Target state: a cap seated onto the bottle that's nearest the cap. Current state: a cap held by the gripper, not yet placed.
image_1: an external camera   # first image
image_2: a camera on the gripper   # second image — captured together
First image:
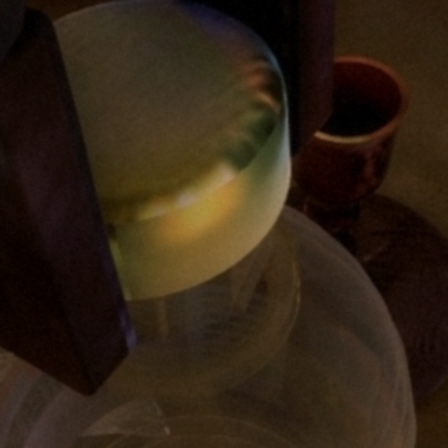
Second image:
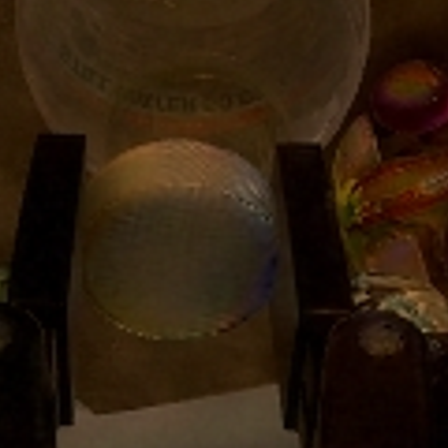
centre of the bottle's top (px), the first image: (160, 210)
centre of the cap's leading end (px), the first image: (137, 181)
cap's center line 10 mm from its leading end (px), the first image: (121, 102)
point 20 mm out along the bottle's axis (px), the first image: (143, 61)
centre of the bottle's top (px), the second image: (198, 187)
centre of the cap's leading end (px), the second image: (178, 222)
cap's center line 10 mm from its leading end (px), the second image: (179, 267)
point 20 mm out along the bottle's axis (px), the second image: (202, 282)
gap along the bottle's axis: 7.7 mm
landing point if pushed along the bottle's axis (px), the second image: (177, 188)
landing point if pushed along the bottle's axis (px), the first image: (144, 231)
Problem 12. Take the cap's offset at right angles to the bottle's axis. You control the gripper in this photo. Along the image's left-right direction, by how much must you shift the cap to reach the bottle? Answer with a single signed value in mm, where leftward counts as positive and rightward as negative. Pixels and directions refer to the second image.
-3.1 mm
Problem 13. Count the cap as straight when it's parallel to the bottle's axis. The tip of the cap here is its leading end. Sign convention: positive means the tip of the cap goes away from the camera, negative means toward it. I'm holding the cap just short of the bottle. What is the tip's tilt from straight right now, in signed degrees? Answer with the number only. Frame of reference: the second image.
4
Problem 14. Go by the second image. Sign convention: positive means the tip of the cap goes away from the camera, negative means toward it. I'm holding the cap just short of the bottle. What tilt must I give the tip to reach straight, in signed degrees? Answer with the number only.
-4
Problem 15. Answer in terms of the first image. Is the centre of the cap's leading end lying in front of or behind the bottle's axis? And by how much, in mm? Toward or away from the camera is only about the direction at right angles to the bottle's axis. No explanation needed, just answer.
2.5 mm in front
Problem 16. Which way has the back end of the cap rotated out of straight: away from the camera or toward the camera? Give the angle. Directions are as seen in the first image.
Away from the camera, 3°
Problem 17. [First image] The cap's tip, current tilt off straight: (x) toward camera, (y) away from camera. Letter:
x
